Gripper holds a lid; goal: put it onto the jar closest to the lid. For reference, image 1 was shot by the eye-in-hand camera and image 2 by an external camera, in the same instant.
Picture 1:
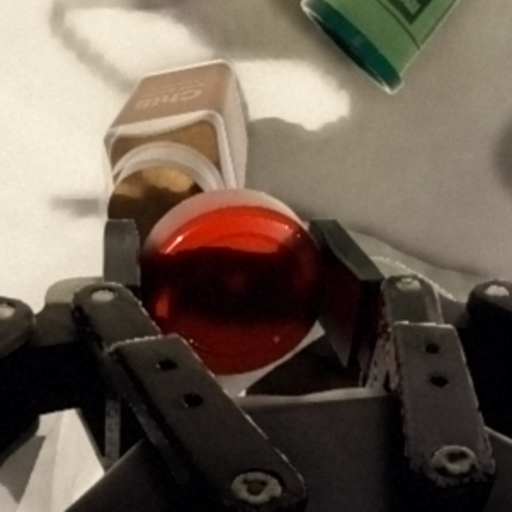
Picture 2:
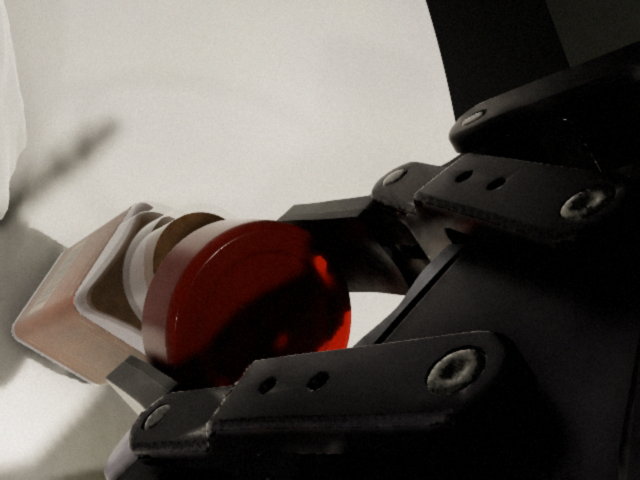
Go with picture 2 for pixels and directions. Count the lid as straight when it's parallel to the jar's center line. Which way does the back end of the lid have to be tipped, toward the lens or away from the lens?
Away from the lens
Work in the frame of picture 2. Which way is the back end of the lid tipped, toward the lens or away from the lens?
Toward the lens
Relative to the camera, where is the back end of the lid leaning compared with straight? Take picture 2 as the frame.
Toward the camera
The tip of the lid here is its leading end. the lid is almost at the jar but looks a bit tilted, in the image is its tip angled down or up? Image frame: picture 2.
its tip is angled up.
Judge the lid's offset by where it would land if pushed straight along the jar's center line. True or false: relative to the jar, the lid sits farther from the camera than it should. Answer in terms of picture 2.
False
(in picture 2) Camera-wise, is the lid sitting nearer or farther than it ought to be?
nearer
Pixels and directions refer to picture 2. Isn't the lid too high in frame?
No
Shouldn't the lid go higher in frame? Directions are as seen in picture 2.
Yes
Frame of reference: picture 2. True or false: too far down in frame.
True
